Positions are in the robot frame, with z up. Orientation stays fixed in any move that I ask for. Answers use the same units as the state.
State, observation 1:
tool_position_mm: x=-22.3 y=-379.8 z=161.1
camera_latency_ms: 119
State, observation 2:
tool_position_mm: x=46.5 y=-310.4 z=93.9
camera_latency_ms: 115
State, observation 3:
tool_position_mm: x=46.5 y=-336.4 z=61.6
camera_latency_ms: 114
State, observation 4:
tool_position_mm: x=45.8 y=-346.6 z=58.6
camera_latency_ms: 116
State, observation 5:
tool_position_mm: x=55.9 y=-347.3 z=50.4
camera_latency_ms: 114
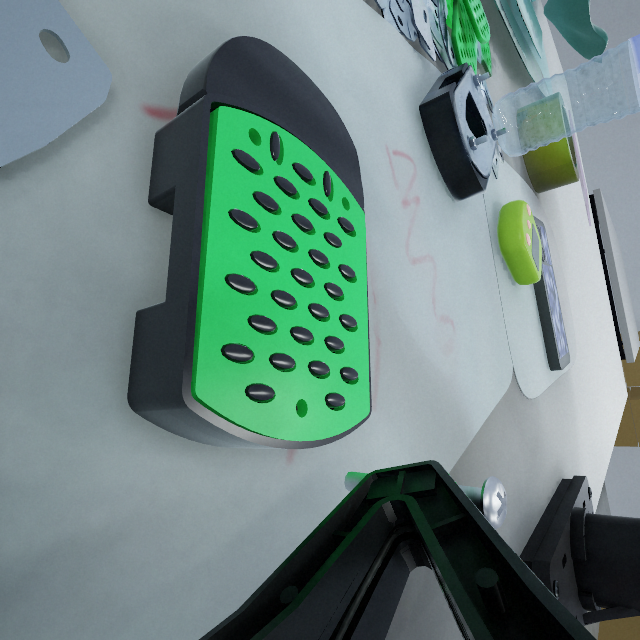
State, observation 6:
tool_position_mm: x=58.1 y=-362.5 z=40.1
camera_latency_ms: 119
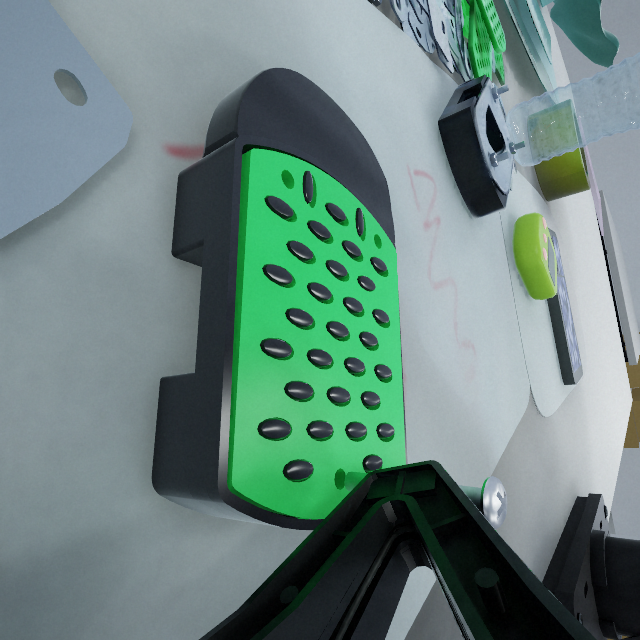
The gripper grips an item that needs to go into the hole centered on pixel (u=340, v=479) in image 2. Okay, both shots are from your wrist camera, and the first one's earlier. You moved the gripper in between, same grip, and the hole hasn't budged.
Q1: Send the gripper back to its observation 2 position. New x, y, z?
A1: x=46.5 y=-310.4 z=93.9

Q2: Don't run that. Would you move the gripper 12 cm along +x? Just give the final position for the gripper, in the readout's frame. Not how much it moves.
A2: x=178.1 y=-362.5 z=40.1

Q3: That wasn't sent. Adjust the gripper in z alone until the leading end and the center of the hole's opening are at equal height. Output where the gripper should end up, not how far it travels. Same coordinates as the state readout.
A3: x=58.1 y=-362.5 z=36.1

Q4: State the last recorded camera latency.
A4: 119 ms
